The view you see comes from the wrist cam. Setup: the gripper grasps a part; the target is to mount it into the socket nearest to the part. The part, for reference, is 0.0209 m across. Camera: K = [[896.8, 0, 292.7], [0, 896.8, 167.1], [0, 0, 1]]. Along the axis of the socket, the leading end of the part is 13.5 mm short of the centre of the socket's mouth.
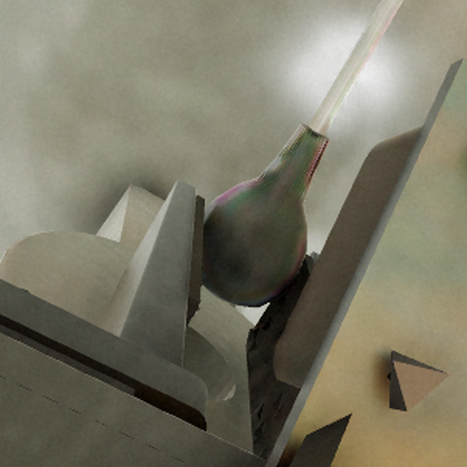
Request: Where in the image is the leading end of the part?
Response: (220, 294)

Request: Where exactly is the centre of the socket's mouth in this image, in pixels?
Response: (180, 352)

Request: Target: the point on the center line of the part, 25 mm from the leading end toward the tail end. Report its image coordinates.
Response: (287, 180)

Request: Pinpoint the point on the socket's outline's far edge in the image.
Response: (196, 331)

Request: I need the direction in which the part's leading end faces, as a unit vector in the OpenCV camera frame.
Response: [-0.50, 0.85, 0.15]

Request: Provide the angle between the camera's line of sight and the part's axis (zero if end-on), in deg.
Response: 72

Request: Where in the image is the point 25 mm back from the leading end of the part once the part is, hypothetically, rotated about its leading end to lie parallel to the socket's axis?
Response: (298, 188)

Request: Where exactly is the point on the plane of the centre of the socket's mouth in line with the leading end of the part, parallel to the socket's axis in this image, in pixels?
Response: (180, 348)

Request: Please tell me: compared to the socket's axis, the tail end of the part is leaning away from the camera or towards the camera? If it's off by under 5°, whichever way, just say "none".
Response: none

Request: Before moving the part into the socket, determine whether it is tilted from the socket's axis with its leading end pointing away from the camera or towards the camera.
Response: towards

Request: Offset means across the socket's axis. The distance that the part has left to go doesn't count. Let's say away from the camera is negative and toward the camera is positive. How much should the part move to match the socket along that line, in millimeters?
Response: +1.7 mm

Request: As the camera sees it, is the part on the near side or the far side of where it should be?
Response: the far side

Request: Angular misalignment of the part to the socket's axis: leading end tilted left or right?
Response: right

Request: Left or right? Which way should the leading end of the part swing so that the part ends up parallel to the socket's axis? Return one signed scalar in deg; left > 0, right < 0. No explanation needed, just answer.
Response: 6
